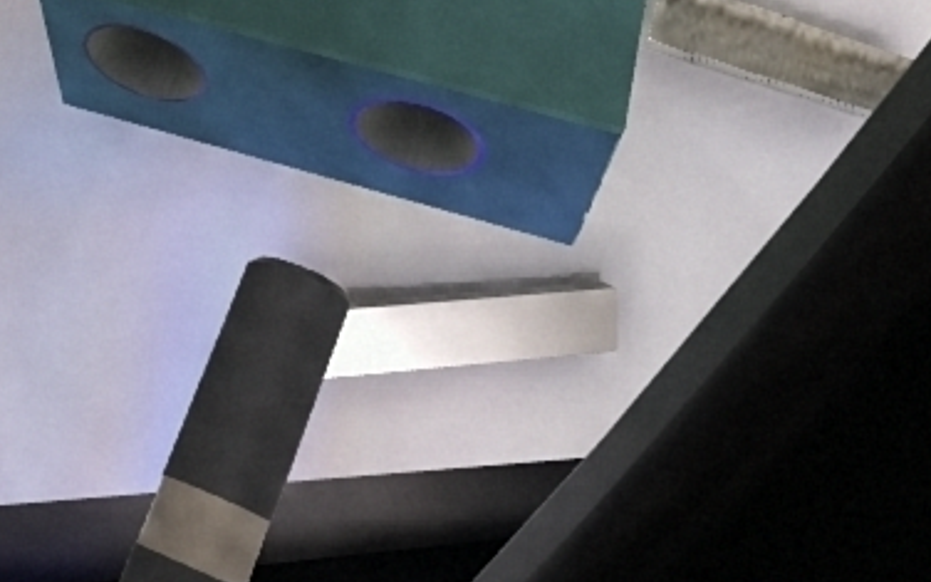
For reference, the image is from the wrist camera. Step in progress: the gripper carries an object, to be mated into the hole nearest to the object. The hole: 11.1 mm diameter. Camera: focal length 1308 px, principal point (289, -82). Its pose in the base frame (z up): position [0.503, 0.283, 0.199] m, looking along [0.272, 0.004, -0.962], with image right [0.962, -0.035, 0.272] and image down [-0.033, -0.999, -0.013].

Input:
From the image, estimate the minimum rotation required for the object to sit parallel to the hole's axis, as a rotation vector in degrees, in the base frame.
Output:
[-10, 6, -1]
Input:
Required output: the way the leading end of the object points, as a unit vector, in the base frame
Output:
[0.50, 0.81, -0.31]
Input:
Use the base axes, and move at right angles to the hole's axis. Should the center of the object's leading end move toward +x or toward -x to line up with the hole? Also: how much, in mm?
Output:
5.1 mm +x
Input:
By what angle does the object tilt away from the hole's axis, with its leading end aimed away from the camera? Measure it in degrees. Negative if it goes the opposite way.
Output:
-11
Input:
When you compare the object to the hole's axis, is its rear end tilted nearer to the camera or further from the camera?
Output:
further
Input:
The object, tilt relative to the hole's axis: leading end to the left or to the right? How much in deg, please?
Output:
4 degrees right
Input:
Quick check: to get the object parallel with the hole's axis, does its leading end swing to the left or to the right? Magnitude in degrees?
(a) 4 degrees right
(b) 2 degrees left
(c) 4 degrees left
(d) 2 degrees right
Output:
c
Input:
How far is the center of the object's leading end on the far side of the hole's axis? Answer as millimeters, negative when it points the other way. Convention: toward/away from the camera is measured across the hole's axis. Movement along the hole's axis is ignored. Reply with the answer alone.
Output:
1.8
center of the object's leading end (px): (301, 276)
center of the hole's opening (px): (416, 137)
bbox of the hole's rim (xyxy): [355, 101, 479, 172]
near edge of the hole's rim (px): (427, 106)
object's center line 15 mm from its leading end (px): (231, 458)
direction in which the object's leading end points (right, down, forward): [0.37, -0.82, 0.43]
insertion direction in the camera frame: [0.29, -0.74, 0.60]
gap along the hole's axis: 14.7 mm
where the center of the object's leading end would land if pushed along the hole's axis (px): (347, 127)
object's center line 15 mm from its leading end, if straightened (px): (245, 456)
